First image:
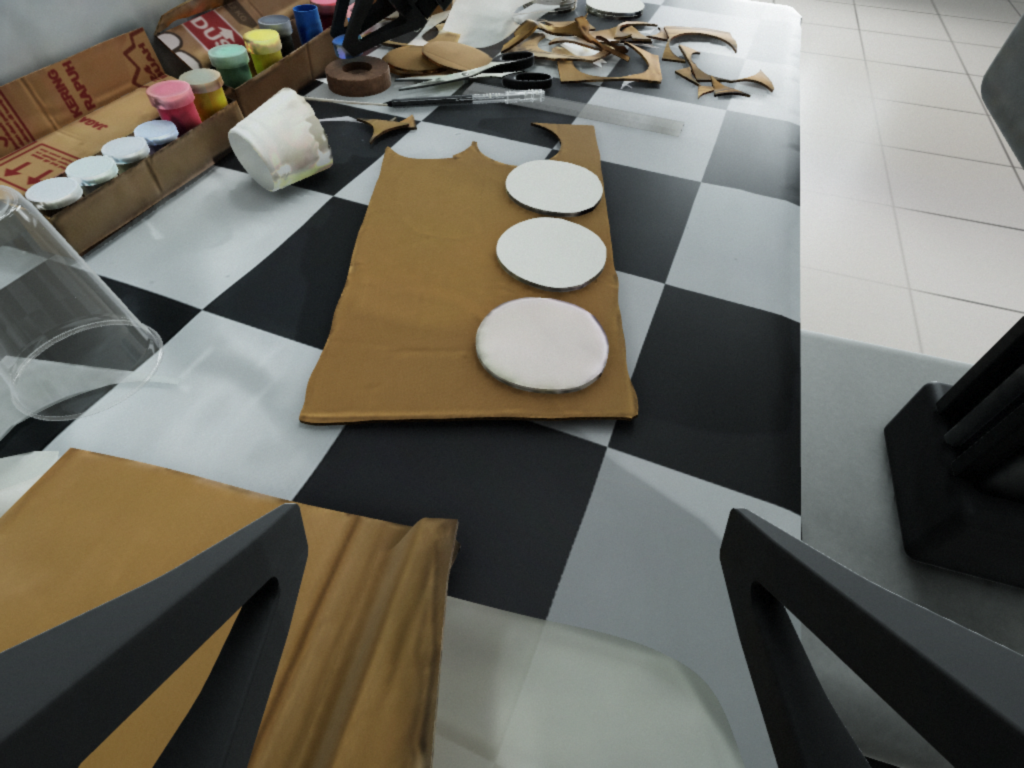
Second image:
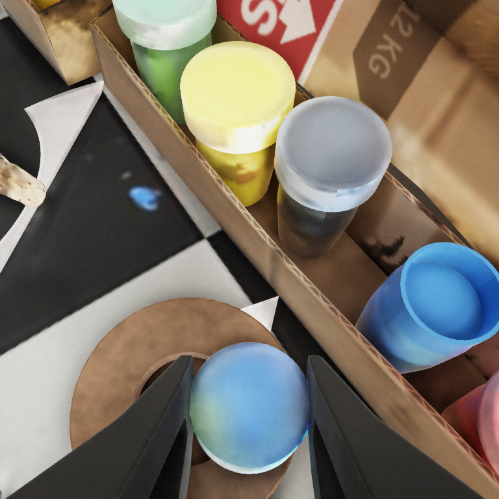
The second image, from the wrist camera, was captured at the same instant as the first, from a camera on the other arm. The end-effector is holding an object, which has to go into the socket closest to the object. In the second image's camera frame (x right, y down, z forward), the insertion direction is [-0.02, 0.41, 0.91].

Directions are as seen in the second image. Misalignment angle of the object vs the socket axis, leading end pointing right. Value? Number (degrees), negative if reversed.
0
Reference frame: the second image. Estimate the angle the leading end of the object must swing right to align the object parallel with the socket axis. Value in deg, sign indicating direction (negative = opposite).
0
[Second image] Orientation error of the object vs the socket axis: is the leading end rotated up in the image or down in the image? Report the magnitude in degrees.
Down, 6°
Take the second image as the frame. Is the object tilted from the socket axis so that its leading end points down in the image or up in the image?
Down
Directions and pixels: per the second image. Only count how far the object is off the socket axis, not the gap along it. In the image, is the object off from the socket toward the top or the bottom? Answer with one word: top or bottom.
bottom
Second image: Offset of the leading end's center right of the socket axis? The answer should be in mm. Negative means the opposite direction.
16.8
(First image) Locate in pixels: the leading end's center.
(350, 52)
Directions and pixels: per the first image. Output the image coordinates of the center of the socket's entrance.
(357, 67)
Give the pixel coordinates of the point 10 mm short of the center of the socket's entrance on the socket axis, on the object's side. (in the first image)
(355, 56)
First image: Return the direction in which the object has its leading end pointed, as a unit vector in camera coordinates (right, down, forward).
[0.07, 0.60, 0.80]
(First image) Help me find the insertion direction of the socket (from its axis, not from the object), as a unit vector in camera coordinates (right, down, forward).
[-0.02, 0.64, 0.77]
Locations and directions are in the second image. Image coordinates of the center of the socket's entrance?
(186, 406)
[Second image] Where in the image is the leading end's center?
(249, 411)
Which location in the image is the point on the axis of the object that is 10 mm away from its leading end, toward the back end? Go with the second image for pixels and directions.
(250, 402)
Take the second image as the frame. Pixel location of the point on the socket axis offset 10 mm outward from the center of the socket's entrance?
(182, 402)
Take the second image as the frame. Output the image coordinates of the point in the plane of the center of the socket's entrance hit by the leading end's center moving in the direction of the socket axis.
(248, 414)
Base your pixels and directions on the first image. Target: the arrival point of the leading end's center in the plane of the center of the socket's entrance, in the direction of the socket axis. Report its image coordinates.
(352, 61)
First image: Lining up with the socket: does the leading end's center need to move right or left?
Right
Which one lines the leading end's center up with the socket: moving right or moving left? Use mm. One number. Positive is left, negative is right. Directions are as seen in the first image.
-3.7
